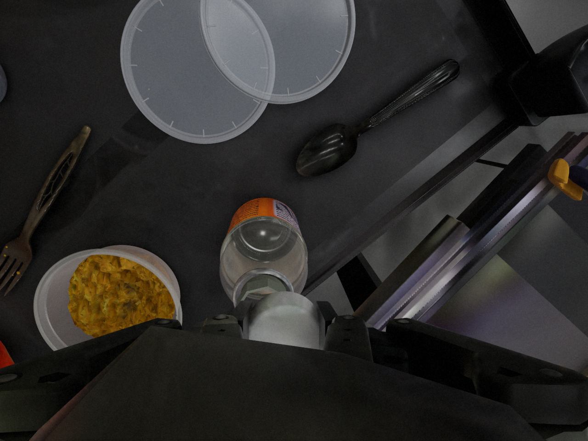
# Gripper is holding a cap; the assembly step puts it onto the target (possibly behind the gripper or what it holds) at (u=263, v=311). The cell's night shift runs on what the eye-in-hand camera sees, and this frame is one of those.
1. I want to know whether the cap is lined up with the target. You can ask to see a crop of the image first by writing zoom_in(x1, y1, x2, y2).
zoom_in(220, 240, 370, 390)
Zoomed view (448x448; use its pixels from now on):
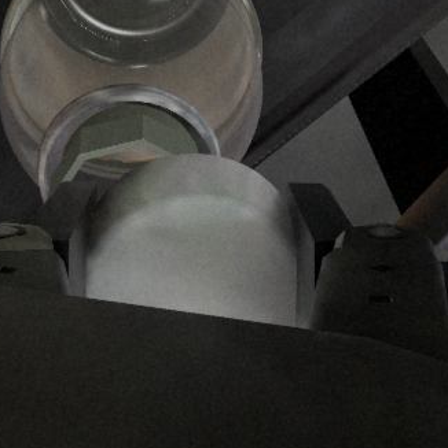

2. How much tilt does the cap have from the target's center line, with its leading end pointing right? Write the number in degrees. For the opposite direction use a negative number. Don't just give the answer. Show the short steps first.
Leading end at (191, 248)
10 mm back along its center line: (192, 286)
If it were straight, that would be at (194, 285)
The difference has a component of 1.5 px left
At about 6.58 px/mm, that's 1.5 / 6.58 = 0.2 mm
Its tail end leans asin(0.2 / 10) = 1° that way, so its leading end points right
Answer: 1

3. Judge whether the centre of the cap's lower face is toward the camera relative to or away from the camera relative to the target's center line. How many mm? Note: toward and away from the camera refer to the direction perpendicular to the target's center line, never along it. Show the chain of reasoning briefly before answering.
Leading end at (191, 248), target at (130, 213)
Gap along the axis ≈ 15.4 mm
Pushed straight on, it lands at (187, 199)
Its miss has a component of 11.2 px toward the camera
Scale that way ≈ 5.04 px/mm
Offset = 11.2 / 5.04 = 2.2 mm
Answer: 2.2 mm toward

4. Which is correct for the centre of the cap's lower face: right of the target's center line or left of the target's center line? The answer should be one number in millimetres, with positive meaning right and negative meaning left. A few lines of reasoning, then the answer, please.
Leading end at (191, 248), target at (130, 213)
Gap along the axis ≈ 15.4 mm
Pushed straight on, it lands at (187, 199)
Its miss has a component of 57.5 px right
Scale that way ≈ 5.71 px/mm
Offset = 57.5 / 5.71 = 10.1 mm
Answer: 10.1
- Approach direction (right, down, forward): [-0.07, -0.28, 0.96]
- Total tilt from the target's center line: 1°
